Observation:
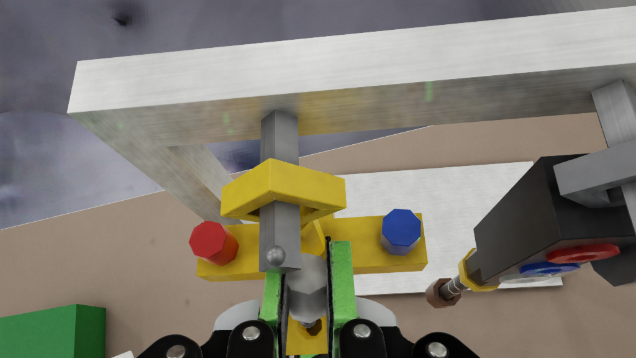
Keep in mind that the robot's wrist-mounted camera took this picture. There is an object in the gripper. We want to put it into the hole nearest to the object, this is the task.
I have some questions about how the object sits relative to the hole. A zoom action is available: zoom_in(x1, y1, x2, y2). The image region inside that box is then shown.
zoom_in(260, 258, 360, 358)
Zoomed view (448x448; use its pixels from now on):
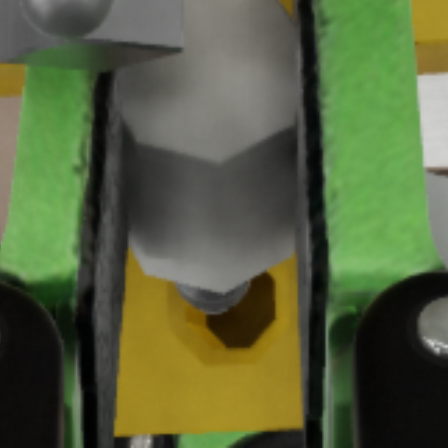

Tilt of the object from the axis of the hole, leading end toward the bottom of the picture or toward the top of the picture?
Down

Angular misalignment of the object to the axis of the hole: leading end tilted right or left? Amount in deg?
Left, 6°

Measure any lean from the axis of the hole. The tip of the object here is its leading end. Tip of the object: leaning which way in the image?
Left

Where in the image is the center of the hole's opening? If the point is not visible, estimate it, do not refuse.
(228, 300)

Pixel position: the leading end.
(213, 295)

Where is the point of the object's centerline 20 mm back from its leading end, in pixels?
(210, 183)

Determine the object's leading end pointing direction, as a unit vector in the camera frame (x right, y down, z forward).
[0.00, 0.71, 0.70]

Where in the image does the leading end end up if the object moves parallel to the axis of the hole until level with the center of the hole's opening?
(232, 302)

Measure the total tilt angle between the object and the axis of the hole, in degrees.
25°
